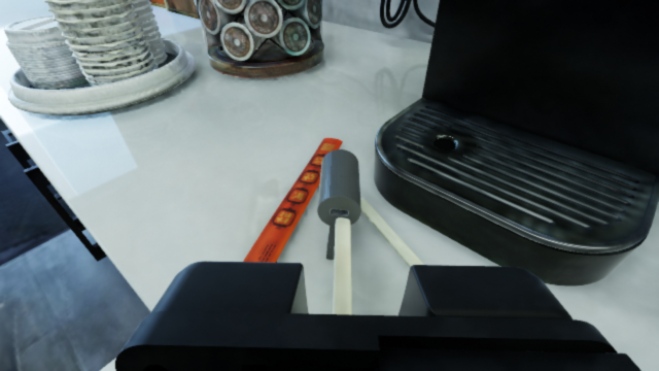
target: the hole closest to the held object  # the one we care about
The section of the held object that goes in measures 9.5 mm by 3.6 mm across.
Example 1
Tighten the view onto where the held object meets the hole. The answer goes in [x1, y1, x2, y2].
[290, 180, 400, 290]
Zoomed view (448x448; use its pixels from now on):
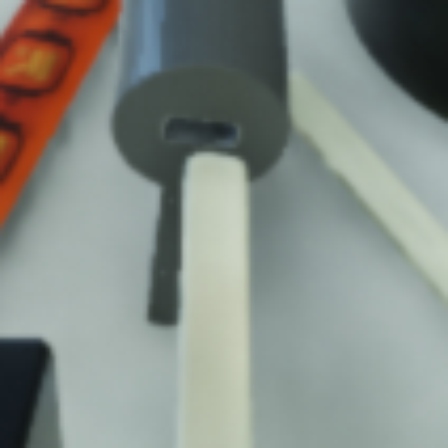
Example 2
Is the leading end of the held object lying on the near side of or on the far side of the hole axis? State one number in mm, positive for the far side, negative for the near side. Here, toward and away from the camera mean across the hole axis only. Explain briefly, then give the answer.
Leading end at (215, 158), hole at (200, 132)
Gap along the axis ≈ 3.3 mm
Pushed straight in, it lands at (215, 142)
Its miss has a component of 10.2 px to the far side
Scale that way ≈ 4.59 px/mm
Offset = 10.2 / 4.59 = 2.2 mm
=> 2.2
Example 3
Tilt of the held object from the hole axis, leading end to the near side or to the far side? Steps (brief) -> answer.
If it were straight, the held object would be seen about 46° from end-on
It's seen about 52° from end-on
Its back end leans 52 - 46 = 6° to the far side, so its leading end points to the near side
=> Near side
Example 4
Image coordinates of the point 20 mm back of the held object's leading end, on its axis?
(214, 270)
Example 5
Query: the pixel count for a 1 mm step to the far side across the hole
4.6
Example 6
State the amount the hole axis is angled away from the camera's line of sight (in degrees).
45°
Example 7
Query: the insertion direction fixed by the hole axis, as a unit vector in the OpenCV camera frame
[0.04, -0.65, 0.76]
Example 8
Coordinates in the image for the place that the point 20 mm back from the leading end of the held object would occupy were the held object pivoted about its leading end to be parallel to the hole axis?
(215, 262)
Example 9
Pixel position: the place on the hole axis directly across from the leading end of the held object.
(200, 148)
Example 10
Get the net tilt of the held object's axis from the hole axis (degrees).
6°
